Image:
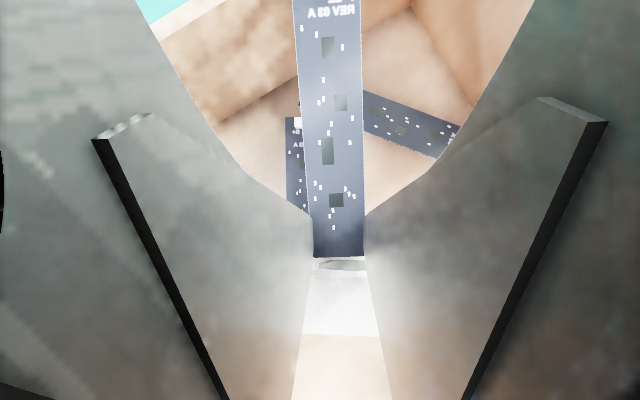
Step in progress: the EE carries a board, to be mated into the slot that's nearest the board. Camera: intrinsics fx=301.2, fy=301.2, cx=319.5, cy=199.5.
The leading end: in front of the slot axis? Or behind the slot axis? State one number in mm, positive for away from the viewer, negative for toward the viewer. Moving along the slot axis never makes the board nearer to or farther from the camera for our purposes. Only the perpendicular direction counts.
+1.0
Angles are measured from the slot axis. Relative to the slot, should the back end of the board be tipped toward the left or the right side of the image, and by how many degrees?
Toward the right side, 4 degrees
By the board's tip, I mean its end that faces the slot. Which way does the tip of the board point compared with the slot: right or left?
Right
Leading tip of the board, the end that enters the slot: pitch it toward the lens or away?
Away
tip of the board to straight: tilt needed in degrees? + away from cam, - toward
+2°
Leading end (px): [339, 256]
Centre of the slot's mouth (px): [358, 265]
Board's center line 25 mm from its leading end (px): [335, 191]
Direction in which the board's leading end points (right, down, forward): [0.06, 0.96, 0.29]
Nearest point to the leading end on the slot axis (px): [358, 259]
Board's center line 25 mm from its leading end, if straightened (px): [341, 192]
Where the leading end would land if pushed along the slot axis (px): [338, 262]
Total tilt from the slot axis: 5 degrees
